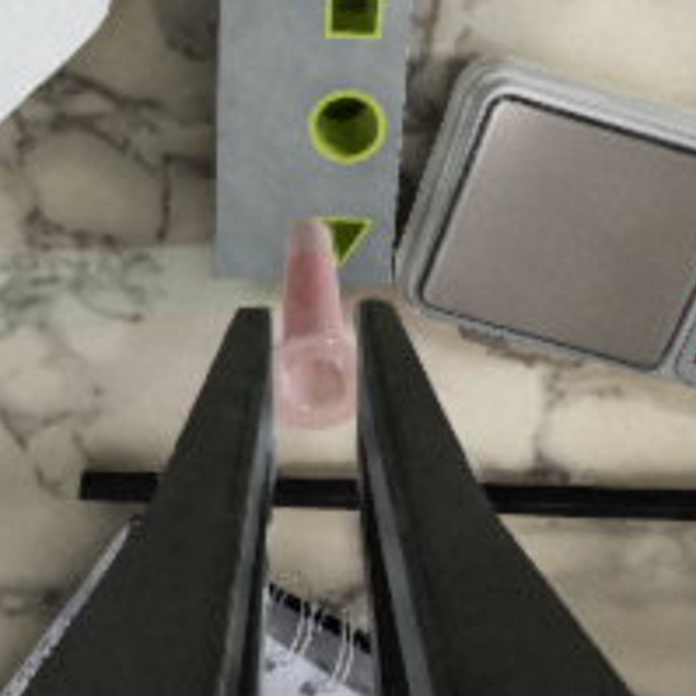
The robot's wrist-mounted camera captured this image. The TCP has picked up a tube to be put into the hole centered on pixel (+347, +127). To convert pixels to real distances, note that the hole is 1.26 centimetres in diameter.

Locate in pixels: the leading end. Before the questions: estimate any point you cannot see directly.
[308, 236]
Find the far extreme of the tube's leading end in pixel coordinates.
[310, 254]
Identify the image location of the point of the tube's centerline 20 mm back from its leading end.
[311, 317]
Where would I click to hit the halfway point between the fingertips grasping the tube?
[313, 330]
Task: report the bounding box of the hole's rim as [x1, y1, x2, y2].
[315, 97, 378, 156]
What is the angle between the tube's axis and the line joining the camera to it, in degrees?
35.3
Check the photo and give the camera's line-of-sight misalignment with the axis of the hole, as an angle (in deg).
23.2
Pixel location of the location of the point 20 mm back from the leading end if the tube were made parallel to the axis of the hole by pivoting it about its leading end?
[311, 309]
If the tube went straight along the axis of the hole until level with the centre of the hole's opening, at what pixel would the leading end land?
[307, 194]
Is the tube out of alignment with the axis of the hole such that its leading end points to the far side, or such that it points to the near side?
Near side
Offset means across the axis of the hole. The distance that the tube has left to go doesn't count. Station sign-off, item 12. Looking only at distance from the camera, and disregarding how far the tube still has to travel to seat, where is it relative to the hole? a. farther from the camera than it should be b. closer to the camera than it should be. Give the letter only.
a
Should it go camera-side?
Yes.
